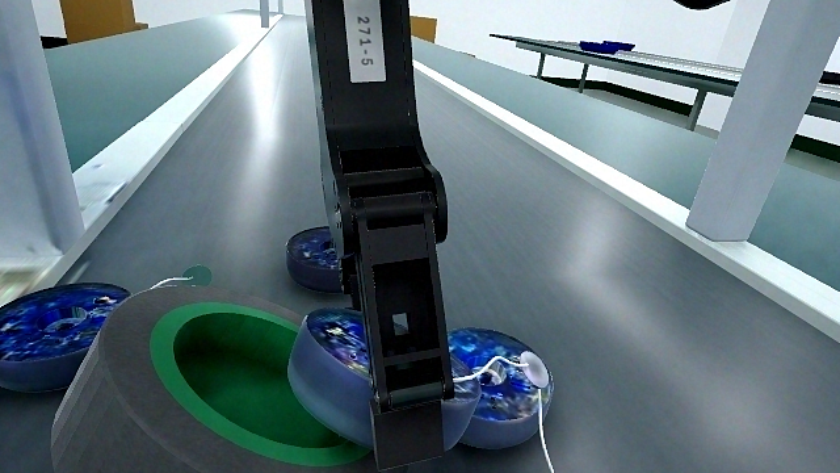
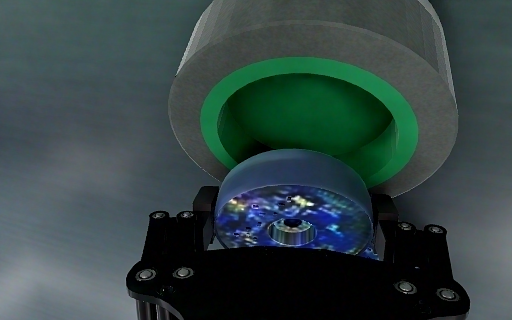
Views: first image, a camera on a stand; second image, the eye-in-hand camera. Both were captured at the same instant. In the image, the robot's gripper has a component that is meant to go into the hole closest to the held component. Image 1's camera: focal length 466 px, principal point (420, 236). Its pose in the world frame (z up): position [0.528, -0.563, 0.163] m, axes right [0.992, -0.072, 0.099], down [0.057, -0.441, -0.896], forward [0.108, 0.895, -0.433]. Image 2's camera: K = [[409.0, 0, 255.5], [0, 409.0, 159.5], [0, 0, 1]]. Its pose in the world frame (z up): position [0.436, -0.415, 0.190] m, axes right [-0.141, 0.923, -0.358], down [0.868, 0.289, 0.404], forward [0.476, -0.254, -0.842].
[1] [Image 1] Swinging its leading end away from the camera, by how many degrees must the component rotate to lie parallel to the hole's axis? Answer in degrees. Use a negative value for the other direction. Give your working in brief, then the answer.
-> Leading end at (372, 402)
20 mm back along its center line: (394, 350)
If it were straight, that would be at (401, 355)
The difference has a component of 0.9 px away from the camera
At about 1.07 px/mm, that's 0.9 / 1.07 = 0.8 mm
Its rear end leans asin(0.8 / 20) = 2° that way, so its leading end points toward the camera
Answer: 2
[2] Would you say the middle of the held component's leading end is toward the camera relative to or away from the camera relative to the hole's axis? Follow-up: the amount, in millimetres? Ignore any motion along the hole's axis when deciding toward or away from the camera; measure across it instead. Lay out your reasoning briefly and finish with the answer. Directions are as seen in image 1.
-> Image 1: leading end at (372, 402), hole at (278, 371)
Image 2: leading end at (293, 195), hole at (304, 140)
Let g be the gap along the axis, d the offset away from image 1's camera, and s the offset to the right in image 1
s ≈ 32.9 mm
In image 1 it looks 5.5 mm out along the axis: 0.88 g + 0.48 d - 0.05 s = 5.5
In image 2 it looks -2.1 mm across the axis (right is positive): 0.96 d - 0.28 s = -2.1
Solving: g = 4.1 mm, d = 7.4 mm
Answer: Away, 7.4 mm
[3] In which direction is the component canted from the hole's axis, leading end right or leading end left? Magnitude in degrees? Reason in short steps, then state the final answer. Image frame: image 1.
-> Leading end at (372, 402)
20 mm back along its center line: (394, 350)
If it were straight, that would be at (401, 355)
The difference has a component of 8.4 px left
At about 2.91 px/mm, that's 8.4 / 2.91 = 2.9 mm
Its rear end leans asin(2.9 / 20) = 8° that way, so its leading end points right
Answer: Right, 8°
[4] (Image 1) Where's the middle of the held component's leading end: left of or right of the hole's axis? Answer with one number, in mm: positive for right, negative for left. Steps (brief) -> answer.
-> Leading end at (372, 402), hole at (278, 371)
Gap along the axis ≈ 4.3 mm
Pushed straight in, it lands at (366, 412)
Its miss has a component of 96.4 px right
Scale that way ≈ 2.93 px/mm
Offset = 96.4 / 2.93 = 32.9 mm
Answer: 32.9
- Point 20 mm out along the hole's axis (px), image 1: (307, 321)
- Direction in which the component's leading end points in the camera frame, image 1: [-0.39, 0.92, 0.08]
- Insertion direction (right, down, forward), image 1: [-0.52, 0.85, 0.12]
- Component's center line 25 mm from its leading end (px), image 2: (291, 244)
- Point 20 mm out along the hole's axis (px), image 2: (299, 185)
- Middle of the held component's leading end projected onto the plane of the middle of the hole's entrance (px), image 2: (294, 186)
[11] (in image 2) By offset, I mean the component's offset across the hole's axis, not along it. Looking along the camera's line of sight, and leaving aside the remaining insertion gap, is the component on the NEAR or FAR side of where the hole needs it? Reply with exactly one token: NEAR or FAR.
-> FAR
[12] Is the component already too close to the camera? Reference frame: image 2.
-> No
